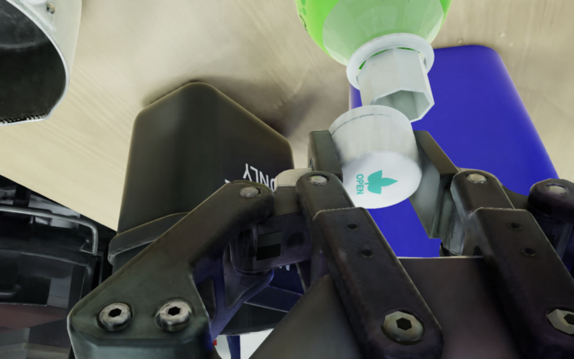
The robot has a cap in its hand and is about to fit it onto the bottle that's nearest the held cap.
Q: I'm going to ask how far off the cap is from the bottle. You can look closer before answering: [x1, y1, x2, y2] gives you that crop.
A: [230, 0, 470, 240]
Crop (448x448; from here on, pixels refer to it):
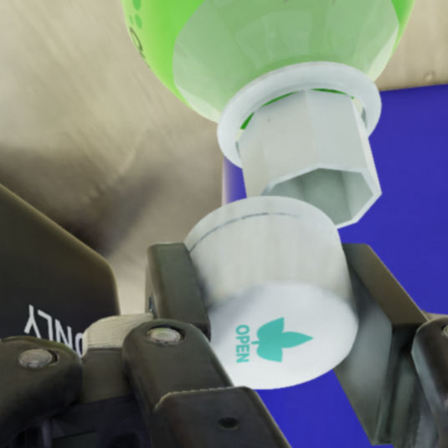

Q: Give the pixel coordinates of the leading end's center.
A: [259, 254]

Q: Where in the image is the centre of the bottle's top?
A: [314, 202]

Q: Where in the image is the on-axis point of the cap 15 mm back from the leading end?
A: [268, 316]

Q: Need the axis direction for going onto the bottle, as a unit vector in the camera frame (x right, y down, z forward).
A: [-0.07, -0.89, 0.45]

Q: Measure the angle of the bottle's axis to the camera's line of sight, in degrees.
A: 57 deg

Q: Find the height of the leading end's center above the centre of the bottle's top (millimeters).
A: 9 mm

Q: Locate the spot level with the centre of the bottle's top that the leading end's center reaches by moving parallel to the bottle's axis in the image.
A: [252, 214]

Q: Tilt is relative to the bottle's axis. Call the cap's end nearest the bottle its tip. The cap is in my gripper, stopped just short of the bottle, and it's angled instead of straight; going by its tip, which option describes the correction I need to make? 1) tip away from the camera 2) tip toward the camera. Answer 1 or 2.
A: 2

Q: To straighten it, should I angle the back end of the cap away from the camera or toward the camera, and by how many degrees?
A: Away from the camera, 13 degrees

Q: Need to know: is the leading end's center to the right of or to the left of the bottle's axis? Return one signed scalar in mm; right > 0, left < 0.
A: -12
